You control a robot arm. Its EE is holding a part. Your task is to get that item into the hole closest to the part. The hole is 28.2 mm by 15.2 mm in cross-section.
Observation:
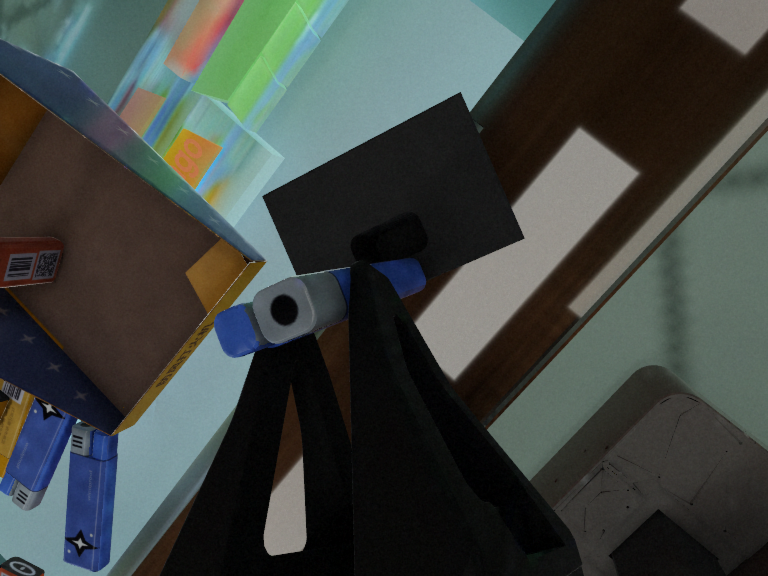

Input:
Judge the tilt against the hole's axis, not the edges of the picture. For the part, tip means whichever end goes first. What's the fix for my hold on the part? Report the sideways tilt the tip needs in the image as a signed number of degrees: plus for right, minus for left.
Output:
-5°

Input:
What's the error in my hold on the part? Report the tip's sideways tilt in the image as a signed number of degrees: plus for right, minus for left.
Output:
5°

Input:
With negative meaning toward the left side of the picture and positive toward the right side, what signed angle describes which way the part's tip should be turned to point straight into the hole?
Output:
-5°

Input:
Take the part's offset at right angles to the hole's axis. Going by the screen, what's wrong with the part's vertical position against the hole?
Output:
It's low

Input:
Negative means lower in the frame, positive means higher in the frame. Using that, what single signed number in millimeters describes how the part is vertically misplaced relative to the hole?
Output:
-14 mm

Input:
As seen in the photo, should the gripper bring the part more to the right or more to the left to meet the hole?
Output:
It should bring it more to the left.

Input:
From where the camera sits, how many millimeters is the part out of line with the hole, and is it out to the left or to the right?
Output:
4 mm, to the right

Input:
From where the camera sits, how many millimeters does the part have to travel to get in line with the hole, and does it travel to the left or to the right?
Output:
4 mm, to the left
